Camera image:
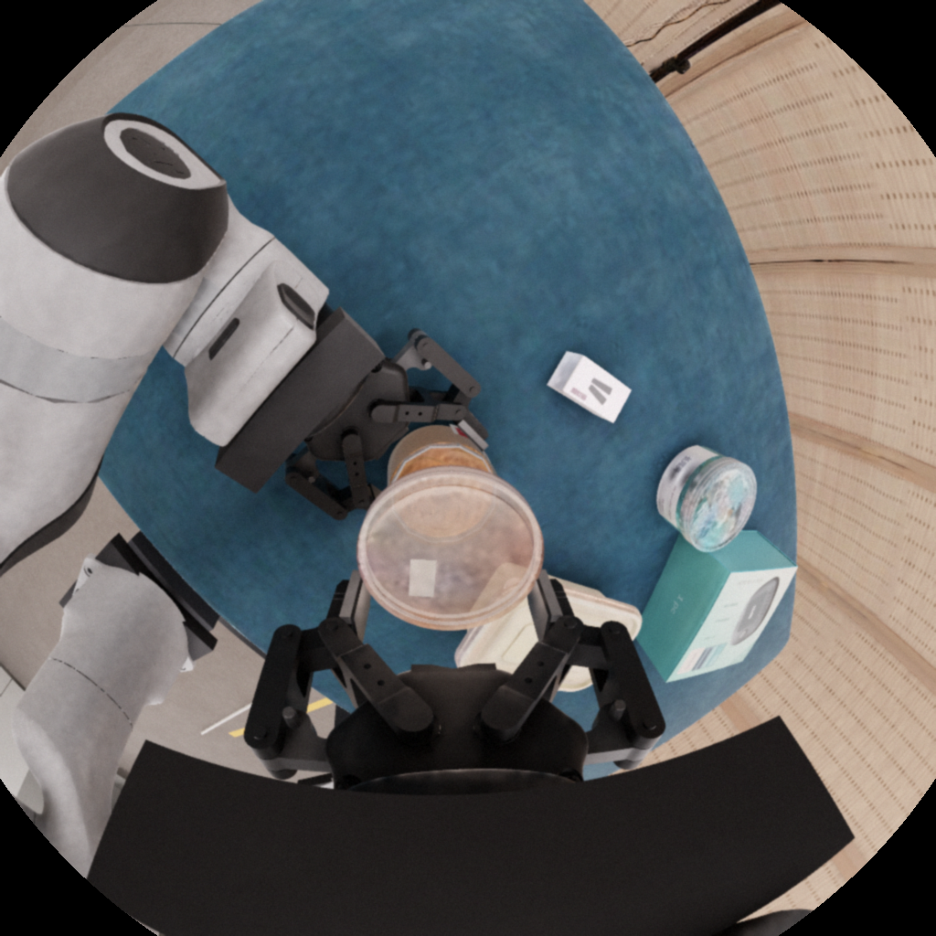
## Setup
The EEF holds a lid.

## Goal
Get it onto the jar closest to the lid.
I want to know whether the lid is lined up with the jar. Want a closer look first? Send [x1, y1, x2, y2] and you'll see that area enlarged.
[260, 320, 650, 710]
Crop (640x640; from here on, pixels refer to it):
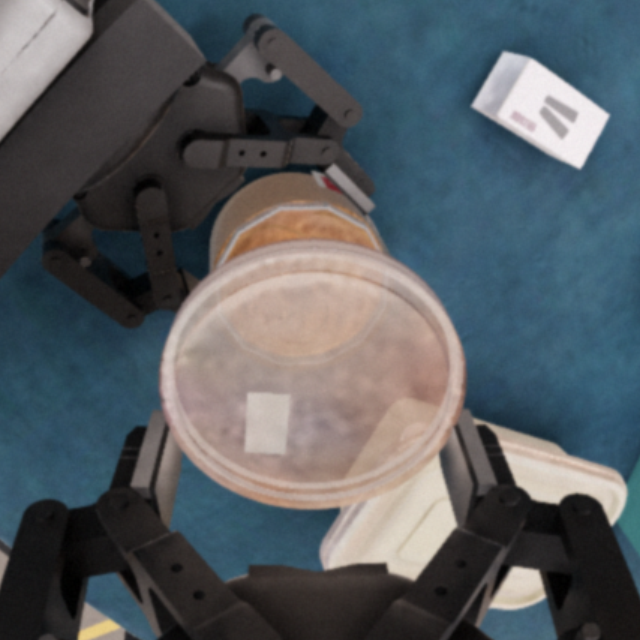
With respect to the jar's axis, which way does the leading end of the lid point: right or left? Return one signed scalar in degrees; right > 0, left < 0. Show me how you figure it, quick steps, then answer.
Leading end at [312, 377]
10 mm back along its center line: [313, 396]
If it were straight, that would be at [317, 396]
The difference has a component of 3.7 px left
At about 3.59 px/mm, that's 3.7 / 3.59 = 1.0 mm
Its rear end leans asin(1.0 / 10) = 6° that way, so its leading end points right
So: +6
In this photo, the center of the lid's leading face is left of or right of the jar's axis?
Left
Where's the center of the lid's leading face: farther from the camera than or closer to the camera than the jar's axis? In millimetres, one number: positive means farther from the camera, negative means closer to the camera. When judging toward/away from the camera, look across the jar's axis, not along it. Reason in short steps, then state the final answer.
Leading end at [312, 377], jar at [303, 289]
Gap along the axis ≈ 98.5 mm
Pushed straight on, it lands at [283, 255]
Its miss has a component of 38.9 px closer to the camera
Scale that way ≈ 2.1 px/mm
Offset = 38.9 / 2.1 = 18.5 mm
So: -18.5
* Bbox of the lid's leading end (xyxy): [165, 237, 457, 486]
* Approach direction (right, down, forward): [-0.17, -0.34, 0.92]
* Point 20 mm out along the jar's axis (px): [308, 309]
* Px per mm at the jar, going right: 2.3
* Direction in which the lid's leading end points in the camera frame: [-0.06, -0.35, 0.93]
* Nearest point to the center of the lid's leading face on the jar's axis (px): [340, 421]
